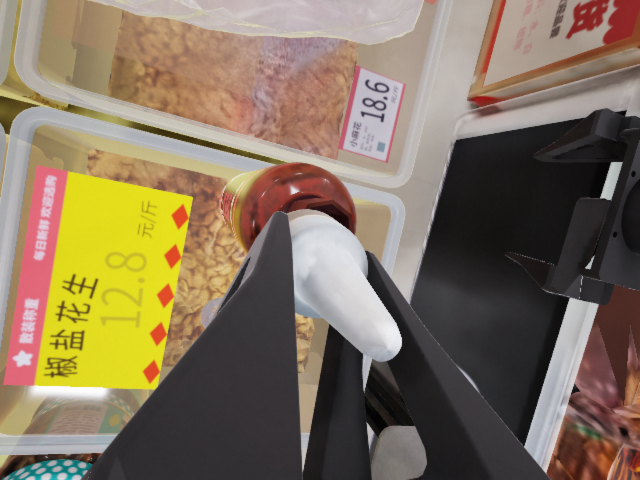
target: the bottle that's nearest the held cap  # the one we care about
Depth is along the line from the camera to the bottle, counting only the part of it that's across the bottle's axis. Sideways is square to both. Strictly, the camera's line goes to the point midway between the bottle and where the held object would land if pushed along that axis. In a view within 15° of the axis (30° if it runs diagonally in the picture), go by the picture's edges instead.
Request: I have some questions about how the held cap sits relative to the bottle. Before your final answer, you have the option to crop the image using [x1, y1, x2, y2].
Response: [200, 160, 450, 410]
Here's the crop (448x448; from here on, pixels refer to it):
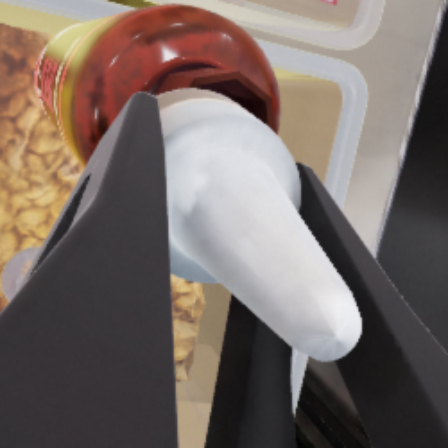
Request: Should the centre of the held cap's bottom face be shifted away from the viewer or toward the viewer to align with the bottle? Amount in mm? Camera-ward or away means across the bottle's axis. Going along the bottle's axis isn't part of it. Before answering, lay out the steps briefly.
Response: Leading end at [187, 164], bottle at [223, 129]
Gap along the axis ≈ 4.9 mm
Pushed straight on, it lands at [179, 159]
Its miss has a component of 26.5 px toward the viewer
Scale that way ≈ 5.03 px/mm
Offset = 26.5 / 5.03 = 5.3 mm
Answer: 5.3 mm away
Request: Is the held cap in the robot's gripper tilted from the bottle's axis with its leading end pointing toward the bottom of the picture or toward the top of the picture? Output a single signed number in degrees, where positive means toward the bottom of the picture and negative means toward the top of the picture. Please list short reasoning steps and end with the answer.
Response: Leading end at [187, 164]
50 mm back along its center line: [299, 295]
If it were straight, that would be at [316, 245]
The difference has a component of 52.3 px toward the bottom of the picture
At about 9.35 px/mm, that's 52.3 / 9.35 = 5.6 mm
Its back end leans asin(5.6 / 50) = 6° that way, so its leading end points toward the top of the picture
Answer: -6
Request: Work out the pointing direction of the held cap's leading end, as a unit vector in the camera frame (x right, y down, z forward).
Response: [-0.28, -0.25, 0.93]
